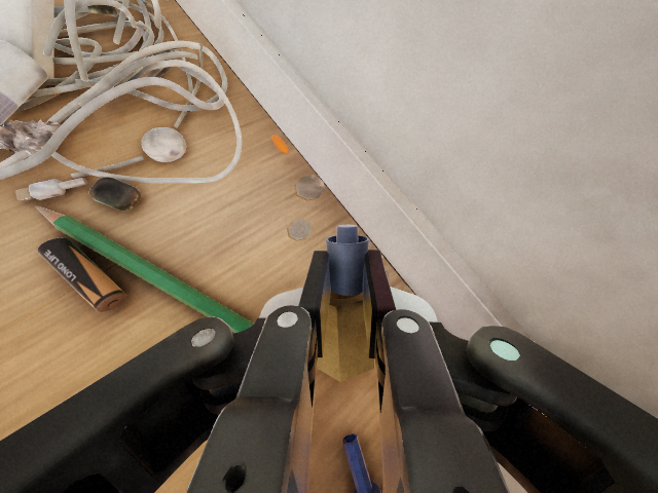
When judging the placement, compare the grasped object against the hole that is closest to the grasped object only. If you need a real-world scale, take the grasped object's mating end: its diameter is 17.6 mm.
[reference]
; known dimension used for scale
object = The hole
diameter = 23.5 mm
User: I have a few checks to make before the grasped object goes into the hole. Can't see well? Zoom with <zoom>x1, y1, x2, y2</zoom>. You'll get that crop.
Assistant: <zoom>260, 200, 430, 370</zoom>
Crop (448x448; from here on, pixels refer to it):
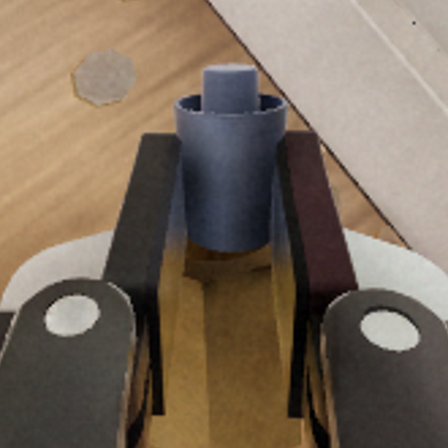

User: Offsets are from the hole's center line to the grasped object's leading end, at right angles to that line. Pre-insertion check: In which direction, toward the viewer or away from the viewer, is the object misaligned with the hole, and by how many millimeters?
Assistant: Toward the viewer, 15.3 mm

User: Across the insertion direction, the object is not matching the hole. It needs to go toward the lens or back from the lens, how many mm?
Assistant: Back from the lens, 15.3 mm.

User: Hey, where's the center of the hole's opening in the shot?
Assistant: [211, 232]

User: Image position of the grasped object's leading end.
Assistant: [230, 233]

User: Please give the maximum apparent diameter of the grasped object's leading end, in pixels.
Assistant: 89

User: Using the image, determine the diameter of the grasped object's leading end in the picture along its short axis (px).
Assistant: 37

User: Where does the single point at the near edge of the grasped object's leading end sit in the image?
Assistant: [232, 253]

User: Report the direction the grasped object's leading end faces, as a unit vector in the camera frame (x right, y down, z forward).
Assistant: [0.03, 0.97, 0.24]

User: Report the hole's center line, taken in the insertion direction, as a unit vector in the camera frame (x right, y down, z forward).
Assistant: [0.06, 0.96, 0.26]

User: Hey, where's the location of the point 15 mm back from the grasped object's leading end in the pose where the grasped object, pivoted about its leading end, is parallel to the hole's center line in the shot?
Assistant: [227, 148]

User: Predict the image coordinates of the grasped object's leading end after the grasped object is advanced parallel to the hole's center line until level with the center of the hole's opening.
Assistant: [232, 271]
